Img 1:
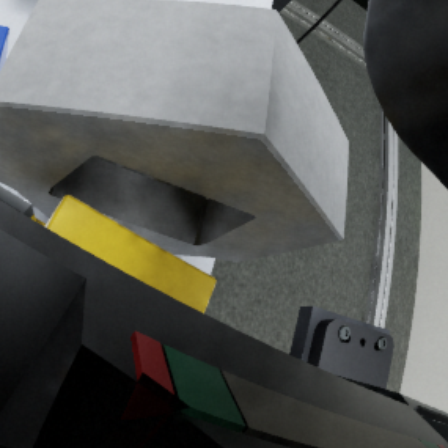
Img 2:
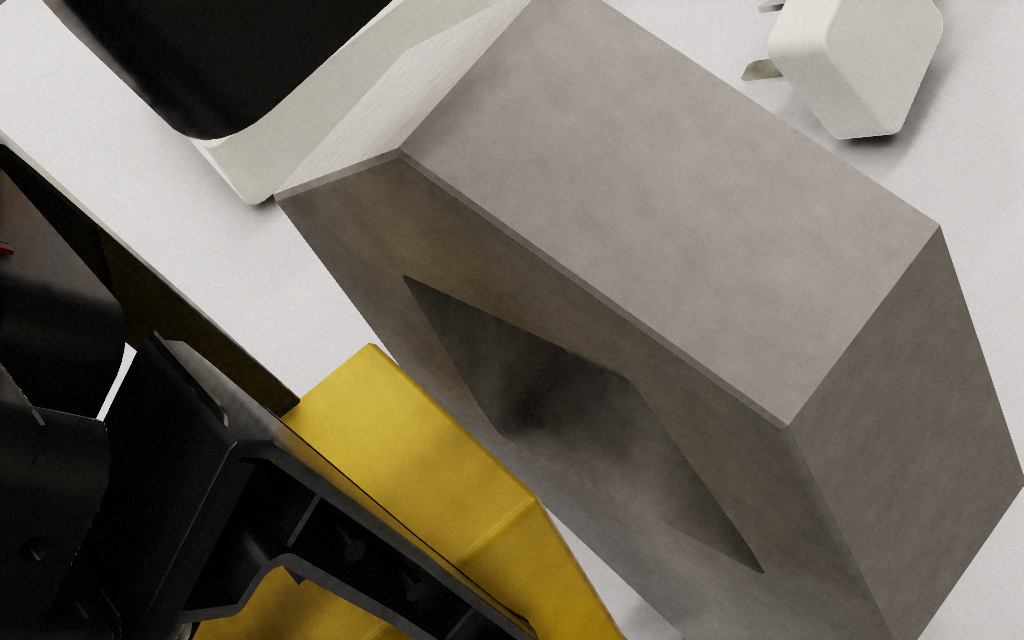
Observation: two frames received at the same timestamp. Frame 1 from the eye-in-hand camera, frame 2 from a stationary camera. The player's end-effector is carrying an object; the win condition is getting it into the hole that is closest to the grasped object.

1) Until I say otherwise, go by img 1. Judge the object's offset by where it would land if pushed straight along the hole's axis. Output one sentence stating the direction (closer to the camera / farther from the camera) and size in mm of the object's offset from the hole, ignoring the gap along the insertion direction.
The object is 4.1 mm farther from the camera.
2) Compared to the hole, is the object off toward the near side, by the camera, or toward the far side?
Toward the far side, 4.1 mm.
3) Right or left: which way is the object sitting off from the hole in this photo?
left
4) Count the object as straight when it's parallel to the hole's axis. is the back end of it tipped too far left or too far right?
left
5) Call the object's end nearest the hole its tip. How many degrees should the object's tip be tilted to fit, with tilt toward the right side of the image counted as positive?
-10°
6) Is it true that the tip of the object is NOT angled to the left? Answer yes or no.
yes
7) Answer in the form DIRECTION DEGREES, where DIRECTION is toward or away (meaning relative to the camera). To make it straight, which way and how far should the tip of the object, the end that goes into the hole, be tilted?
toward 6
